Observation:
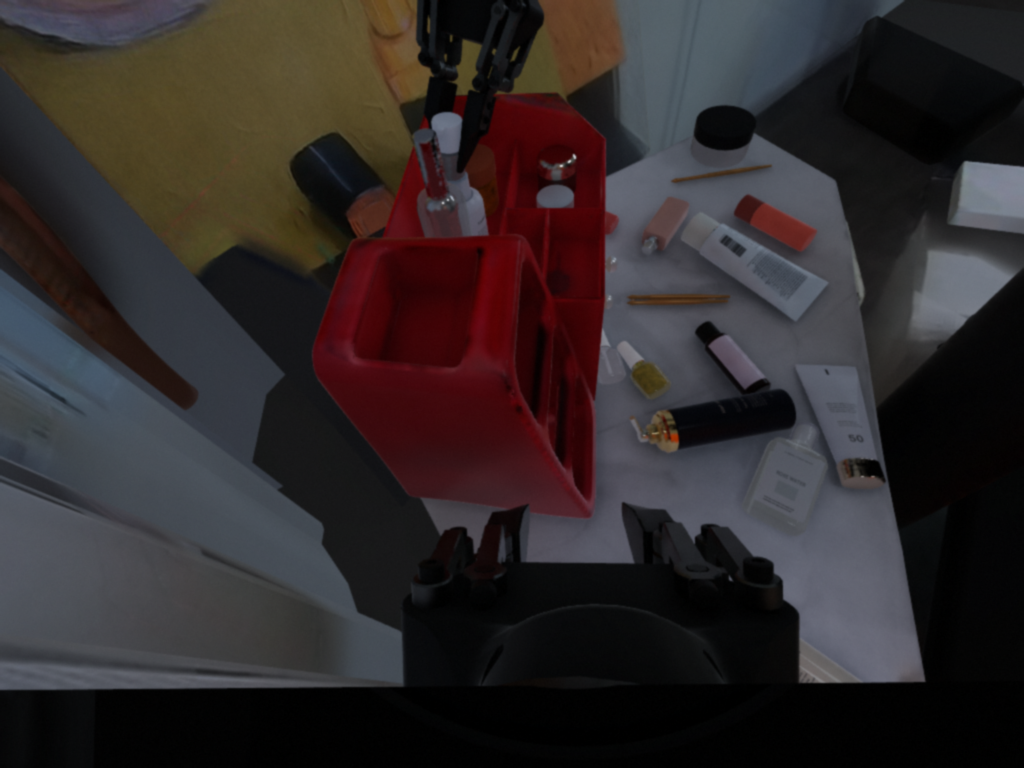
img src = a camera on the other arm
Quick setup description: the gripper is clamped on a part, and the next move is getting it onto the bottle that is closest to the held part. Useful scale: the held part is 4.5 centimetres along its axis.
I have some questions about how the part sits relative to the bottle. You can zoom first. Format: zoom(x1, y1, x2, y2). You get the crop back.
zoom(400, 100, 510, 210)
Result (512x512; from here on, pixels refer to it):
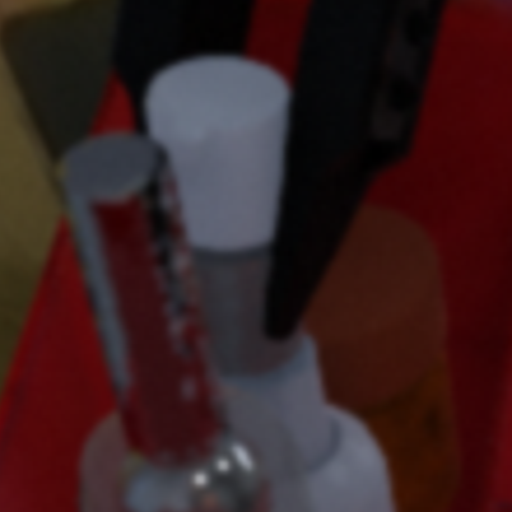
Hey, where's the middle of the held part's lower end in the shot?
(235, 339)
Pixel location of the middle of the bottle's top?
(261, 357)
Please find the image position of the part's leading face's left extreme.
(165, 344)
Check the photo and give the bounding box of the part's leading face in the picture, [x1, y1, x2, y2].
[165, 300, 304, 380]
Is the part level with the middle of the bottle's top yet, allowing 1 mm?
No
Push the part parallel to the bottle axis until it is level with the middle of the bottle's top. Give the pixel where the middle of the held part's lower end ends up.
(242, 373)
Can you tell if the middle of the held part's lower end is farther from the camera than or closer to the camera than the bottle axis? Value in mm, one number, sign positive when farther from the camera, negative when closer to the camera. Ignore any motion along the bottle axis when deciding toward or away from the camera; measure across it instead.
-4
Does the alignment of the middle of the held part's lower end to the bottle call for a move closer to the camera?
No
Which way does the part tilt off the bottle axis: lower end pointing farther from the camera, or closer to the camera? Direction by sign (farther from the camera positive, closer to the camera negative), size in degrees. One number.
-1
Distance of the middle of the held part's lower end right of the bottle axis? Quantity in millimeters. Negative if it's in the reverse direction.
-4
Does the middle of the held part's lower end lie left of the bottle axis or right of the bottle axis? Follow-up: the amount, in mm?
4 mm left
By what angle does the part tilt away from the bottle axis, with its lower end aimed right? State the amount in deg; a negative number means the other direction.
-8
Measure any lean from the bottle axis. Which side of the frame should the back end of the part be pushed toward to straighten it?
Left
